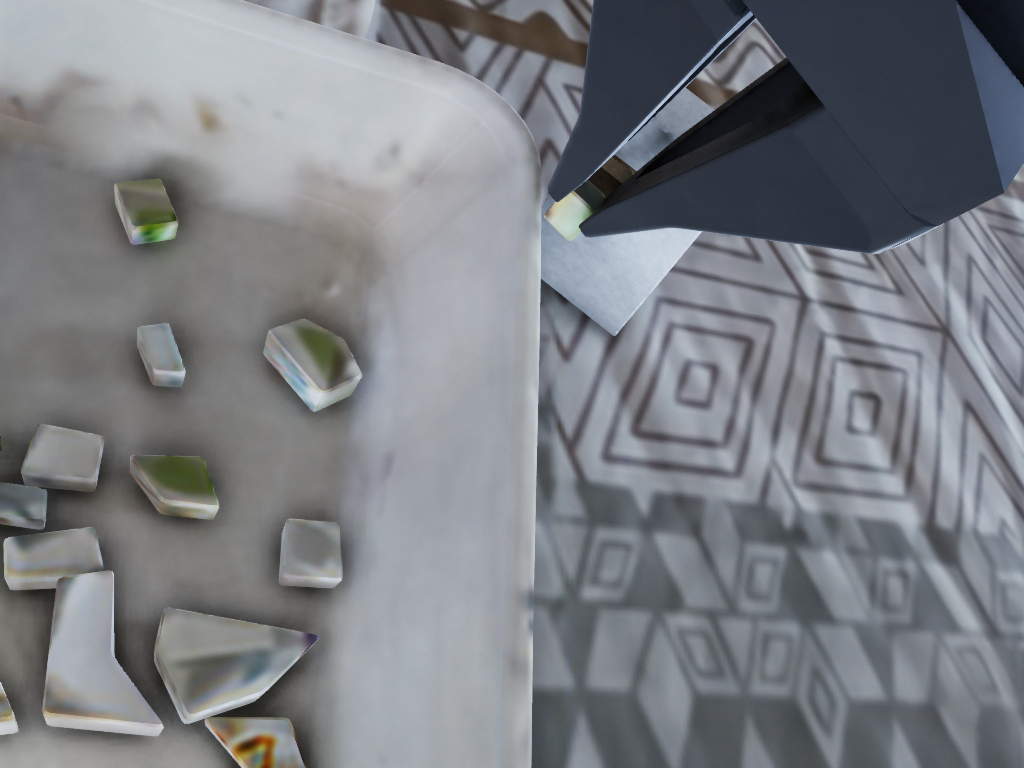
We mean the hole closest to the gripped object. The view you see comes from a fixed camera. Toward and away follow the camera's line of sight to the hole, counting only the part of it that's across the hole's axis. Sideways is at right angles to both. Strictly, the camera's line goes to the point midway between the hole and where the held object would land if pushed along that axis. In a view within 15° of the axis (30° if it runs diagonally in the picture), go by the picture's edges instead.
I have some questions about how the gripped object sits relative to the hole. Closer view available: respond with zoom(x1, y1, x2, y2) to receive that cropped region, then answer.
zoom(490, 100, 670, 280)
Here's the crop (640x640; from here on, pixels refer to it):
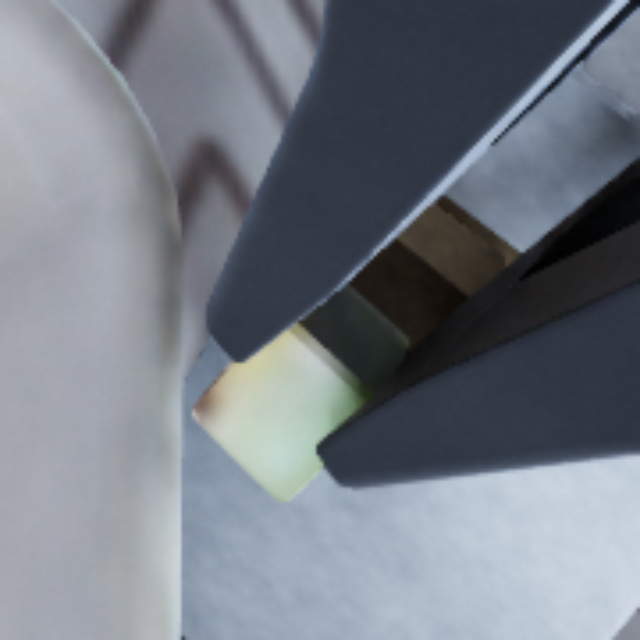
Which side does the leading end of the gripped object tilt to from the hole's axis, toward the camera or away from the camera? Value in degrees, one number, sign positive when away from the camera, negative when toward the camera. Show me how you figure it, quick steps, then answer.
Leading end at (327, 354)
10 mm back along its center line: (293, 399)
If it were straight, that would be at (242, 441)
The difference has a component of 54.9 px toward the camera
At about 13.64 px/mm, that's 54.9 / 13.64 = 4.0 mm
Its rear end leans asin(4.0 / 10) = 24° that way, so its leading end points away from the camera
=> +24
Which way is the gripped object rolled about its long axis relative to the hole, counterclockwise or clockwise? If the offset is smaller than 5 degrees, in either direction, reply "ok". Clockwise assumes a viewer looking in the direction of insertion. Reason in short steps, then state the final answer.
Across its leading end, its midline runs from (286, 315) to (368, 392)
Matched to the hole, that would run from (281, 321) to (373, 386)
So it's rolled about 8° clockwise
=> Clockwise
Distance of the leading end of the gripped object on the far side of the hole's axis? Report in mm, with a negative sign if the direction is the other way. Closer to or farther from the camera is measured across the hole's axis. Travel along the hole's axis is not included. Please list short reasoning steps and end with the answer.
Leading end at (327, 354), hole at (410, 270)
Gap along the axis ≈ 13.8 mm
Pushed straight in, it lands at (436, 242)
Its miss has a component of 37.5 px toward the camera
Scale that way ≈ 13.38 px/mm
Offset = 37.5 / 13.38 = 2.8 mm
=> -2.8
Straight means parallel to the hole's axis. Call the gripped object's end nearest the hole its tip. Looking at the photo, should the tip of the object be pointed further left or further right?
It should be pointed further right.
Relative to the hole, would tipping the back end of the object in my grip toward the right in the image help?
No
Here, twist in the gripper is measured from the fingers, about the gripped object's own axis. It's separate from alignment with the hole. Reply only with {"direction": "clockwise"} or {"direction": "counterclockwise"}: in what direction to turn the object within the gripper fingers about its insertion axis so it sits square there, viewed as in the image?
{"direction": "clockwise"}
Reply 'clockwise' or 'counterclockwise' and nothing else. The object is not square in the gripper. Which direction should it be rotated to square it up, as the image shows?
clockwise
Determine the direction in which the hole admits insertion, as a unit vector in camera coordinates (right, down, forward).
[0.52, -0.61, 0.61]
